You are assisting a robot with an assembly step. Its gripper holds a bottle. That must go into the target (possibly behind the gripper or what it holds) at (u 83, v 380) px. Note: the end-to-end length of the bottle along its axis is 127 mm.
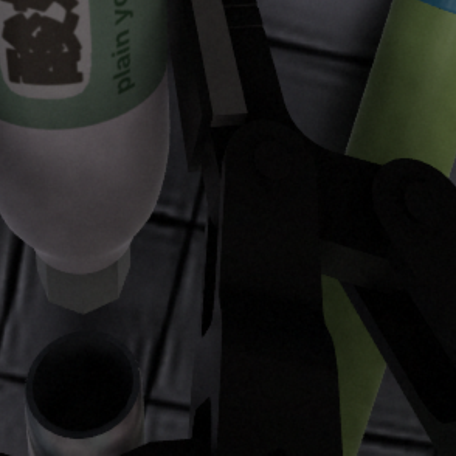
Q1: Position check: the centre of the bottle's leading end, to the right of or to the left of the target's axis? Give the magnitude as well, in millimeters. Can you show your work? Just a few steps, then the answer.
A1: Leading end at (83,268), target at (83,380)
Gap along the axis ≈ 22.3 mm
Pushed straight in, it lands at (91,361)
Its miss has a component of 10.0 px to the right
Scale that way ≈ 4.65 px/mm
Offset = 10.0 / 4.65 = 2.2 mm
Answer: right, 2.2 mm
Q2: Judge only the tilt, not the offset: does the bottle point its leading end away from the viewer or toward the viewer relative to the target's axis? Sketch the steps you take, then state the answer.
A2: If it were straight, the bottle would be seen about 51° from end-on
It's seen about 39° from end-on
Its rear end leans 51 - 39 = 12° toward the viewer, so its leading end points away from the viewer
Answer: away
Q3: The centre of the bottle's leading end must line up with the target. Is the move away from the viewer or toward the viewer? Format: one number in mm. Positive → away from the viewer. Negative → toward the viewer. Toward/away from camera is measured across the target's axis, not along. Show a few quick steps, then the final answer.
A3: Leading end at (83,268), target at (83,380)
Gap along the axis ≈ 22.3 mm
Pushed straight in, it lands at (91,361)
Its miss has a component of 18.1 px away from the viewer
Scale that way ≈ 4.21 px/mm
Offset = 18.1 / 4.21 = 4.3 mm
Answer: -4.3
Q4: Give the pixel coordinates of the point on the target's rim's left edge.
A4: (32,388)
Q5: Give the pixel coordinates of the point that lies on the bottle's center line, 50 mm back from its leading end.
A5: (70,73)
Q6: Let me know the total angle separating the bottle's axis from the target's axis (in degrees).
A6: 12°
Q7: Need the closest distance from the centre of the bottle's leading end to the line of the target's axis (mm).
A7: 4.8 mm
